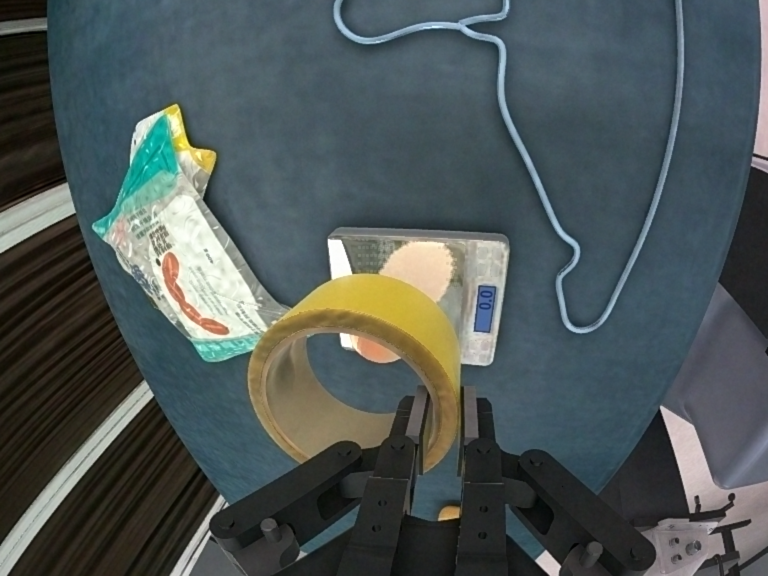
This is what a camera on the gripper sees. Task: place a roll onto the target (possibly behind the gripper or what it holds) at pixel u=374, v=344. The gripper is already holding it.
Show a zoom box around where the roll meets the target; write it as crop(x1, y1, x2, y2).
crop(220, 240, 490, 510)
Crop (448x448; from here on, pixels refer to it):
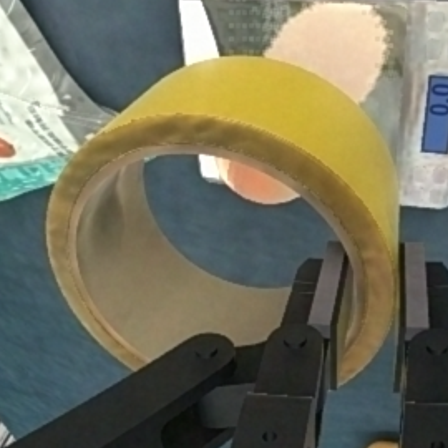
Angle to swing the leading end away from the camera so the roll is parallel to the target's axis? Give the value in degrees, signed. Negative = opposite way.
-13
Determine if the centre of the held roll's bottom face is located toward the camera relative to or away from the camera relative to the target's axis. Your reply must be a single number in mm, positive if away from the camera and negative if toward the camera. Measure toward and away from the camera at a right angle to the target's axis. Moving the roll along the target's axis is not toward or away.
-2.5
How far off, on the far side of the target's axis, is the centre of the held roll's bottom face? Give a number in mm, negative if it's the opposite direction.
-2.5
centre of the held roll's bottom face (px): (251, 196)
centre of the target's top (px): (256, 172)
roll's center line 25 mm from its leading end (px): (232, 234)
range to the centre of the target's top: 22.0 cm
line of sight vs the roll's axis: 32 degrees
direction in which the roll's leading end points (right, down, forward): [0.20, -0.31, 0.93]
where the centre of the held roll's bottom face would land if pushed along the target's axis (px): (263, 170)
